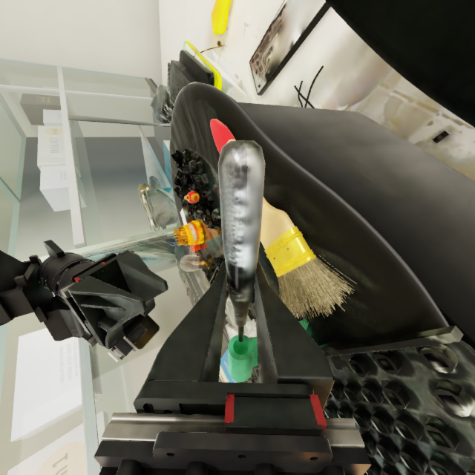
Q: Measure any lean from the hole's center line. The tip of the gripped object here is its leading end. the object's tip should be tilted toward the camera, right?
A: no
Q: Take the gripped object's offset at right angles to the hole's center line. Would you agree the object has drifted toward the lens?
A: No
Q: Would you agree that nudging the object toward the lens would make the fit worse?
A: No
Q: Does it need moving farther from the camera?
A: No.
